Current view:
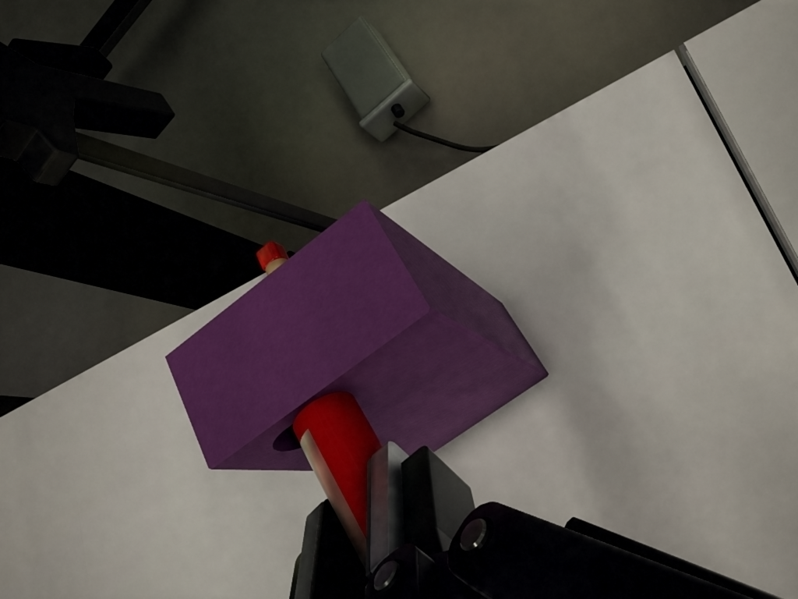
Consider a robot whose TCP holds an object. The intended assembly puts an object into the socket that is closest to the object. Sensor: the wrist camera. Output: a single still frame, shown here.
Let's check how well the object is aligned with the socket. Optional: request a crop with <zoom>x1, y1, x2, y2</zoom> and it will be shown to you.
<zoom>220, 310, 440, 530</zoom>
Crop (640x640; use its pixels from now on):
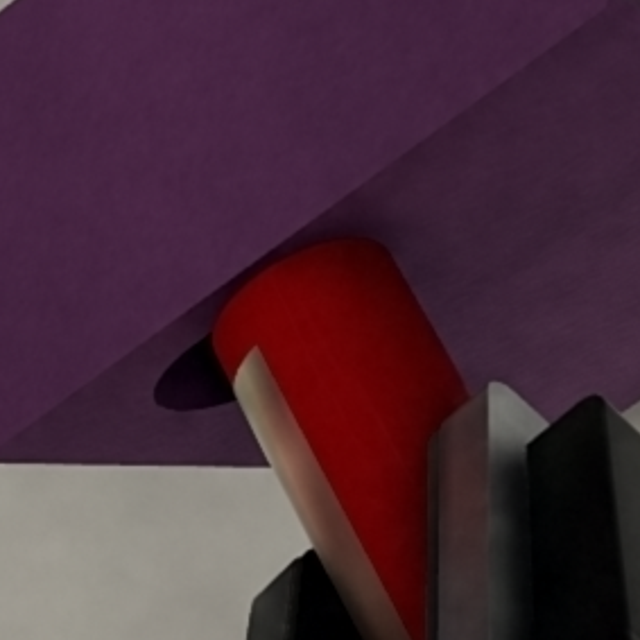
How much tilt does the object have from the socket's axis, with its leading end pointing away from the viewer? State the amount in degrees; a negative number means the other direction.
8
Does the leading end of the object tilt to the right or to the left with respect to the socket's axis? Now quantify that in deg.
Left, 2°
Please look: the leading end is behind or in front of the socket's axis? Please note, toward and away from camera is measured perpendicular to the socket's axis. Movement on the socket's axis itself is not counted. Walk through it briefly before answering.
Leading end at (301, 299), socket at (266, 347)
Gap along the axis ≈ 1.3 mm
Pushed straight in, it lands at (295, 285)
Its miss has a component of 43.0 px toward the viewer
Scale that way ≈ 3.94 px/mm
Offset = 43.0 / 3.94 = 10.9 mm
Answer: In front
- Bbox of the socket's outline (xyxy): [153, 281, 375, 410]
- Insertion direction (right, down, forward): [-0.46, -0.78, 0.42]
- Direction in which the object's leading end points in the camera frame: [-0.48, -0.70, 0.53]
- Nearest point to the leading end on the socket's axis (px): (273, 360)
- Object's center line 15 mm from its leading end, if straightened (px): (380, 462)
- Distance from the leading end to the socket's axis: 11.7 mm
